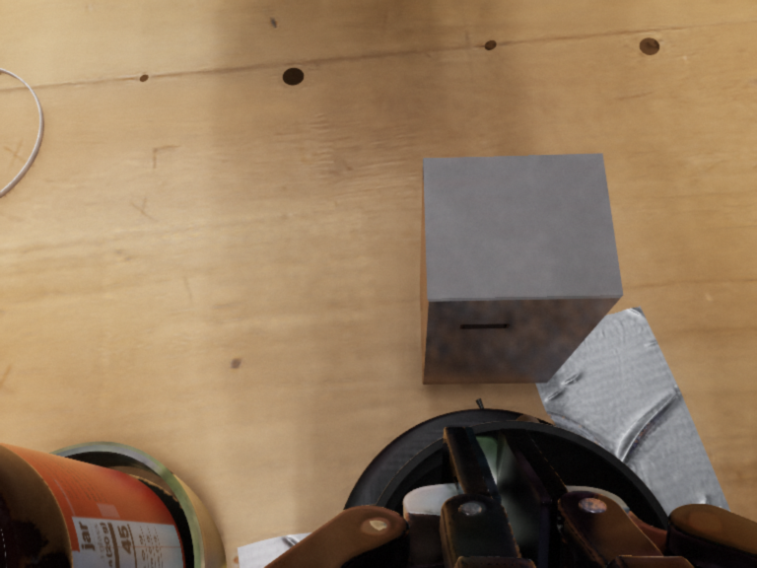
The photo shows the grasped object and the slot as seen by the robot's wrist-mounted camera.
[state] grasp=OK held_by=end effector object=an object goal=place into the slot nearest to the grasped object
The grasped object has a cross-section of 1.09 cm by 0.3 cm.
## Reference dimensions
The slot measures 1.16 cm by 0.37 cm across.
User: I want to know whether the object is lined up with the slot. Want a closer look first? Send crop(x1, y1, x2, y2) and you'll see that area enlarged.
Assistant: crop(360, 290, 570, 500)
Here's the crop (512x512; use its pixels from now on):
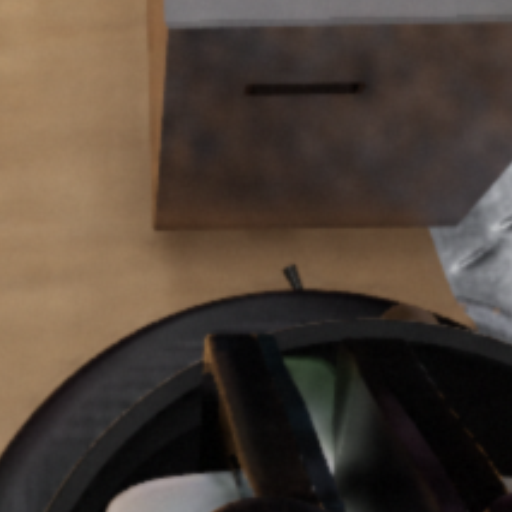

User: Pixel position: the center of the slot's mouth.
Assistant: (304, 89)

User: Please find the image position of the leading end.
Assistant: (292, 355)

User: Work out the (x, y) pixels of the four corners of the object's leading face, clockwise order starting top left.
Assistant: (247, 355), (333, 355), (338, 355), (251, 355)

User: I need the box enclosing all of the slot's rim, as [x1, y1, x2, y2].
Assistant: [250, 83, 360, 94]

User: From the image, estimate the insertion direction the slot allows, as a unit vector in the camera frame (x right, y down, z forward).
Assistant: [0.00, -0.93, 0.36]

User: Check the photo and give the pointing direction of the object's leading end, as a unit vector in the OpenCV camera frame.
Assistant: [0.00, -0.98, 0.22]

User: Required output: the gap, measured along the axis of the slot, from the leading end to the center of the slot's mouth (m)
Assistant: 0.028

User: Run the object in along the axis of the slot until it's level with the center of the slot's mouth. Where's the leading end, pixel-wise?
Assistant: (278, 103)

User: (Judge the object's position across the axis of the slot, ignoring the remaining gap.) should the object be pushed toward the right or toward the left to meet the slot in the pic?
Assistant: toward the right

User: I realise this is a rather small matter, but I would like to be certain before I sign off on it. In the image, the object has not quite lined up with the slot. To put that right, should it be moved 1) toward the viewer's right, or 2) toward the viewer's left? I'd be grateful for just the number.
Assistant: 1

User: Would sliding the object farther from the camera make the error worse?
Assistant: Yes

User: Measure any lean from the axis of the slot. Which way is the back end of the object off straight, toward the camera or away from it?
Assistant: Away from the camera, by 8.3°.

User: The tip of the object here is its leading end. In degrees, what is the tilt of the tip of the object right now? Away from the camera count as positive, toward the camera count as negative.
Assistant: -8.3°

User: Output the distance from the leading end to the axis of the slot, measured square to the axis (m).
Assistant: 0.006
